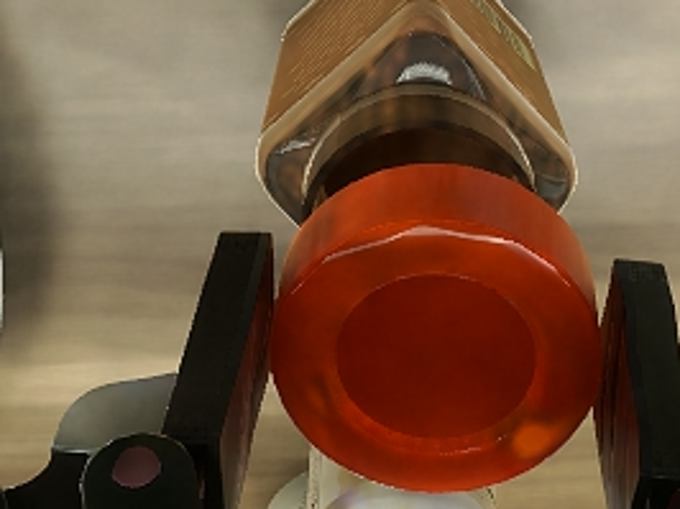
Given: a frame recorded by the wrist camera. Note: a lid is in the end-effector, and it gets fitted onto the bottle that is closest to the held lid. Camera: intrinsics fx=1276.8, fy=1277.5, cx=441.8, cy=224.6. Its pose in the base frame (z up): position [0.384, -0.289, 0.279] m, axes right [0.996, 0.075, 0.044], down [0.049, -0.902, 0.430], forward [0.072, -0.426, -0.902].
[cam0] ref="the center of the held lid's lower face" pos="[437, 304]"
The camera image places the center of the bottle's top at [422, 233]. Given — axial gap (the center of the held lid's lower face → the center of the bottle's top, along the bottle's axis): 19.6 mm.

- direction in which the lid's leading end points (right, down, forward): [0.01, -0.48, 0.87]
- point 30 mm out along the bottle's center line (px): [428, 332]
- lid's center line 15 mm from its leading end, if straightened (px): [442, 360]
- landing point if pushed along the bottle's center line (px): [432, 242]
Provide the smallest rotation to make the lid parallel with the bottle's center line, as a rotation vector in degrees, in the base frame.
[-4, 3, 0]
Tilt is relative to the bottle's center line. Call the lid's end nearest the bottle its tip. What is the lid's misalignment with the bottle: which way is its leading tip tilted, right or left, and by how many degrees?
Right, 3 degrees
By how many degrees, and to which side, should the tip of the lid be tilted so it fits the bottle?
3° to the left
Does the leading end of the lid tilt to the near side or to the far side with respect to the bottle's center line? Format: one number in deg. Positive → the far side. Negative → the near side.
-3
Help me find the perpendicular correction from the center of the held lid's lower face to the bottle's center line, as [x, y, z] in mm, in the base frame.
[-1.7, 1.5, 0.0]
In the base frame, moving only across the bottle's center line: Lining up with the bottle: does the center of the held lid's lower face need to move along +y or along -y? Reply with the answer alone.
+y
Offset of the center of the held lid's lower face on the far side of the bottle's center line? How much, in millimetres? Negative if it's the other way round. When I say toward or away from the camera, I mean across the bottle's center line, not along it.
+2
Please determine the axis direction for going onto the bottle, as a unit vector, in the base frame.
[0.00, 0.00, -1.00]
